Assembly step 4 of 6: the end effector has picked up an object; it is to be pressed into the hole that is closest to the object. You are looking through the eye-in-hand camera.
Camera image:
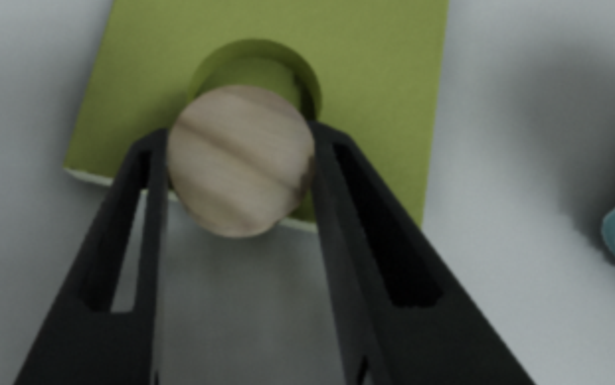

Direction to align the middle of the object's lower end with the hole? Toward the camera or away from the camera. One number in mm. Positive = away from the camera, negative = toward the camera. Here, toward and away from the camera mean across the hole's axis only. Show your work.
Bottom at (235, 173), hole at (253, 99)
Gap along the axis ≈ 6.7 mm
Pushed straight in, it lands at (236, 179)
Its miss has a component of 80.0 px toward the camera
Scale that way ≈ 3.61 px/mm
Offset = 80.0 / 3.61 = 22.2 mm
Final answer: 22.2
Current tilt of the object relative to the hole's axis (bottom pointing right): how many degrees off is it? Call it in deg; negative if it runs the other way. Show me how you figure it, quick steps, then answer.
Bottom at (235, 173)
20 mm back along its center line: (240, 155)
If it were straight, that would be at (234, 153)
The difference has a component of 5.9 px right
At about 4.74 px/mm, that's 5.9 / 4.74 = 1.2 mm
Its top leans asin(1.2 / 20) = 3° that way, so its bottom points left
Final answer: -3
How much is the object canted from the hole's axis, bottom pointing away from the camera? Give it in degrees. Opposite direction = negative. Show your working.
Bottom at (235, 173)
20 mm back along its center line: (240, 155)
If it were straight, that would be at (234, 153)
The difference has a component of 2.4 px toward the camera
At about 4.57 px/mm, that's 2.4 / 4.57 = 0.5 mm
Its top leans asin(0.5 / 20) = 1° that way, so its bottom points away from the camera
Final answer: 1
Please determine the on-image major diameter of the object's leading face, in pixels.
127 px
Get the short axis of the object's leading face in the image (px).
123 px
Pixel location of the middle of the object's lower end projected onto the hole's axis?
(253, 90)
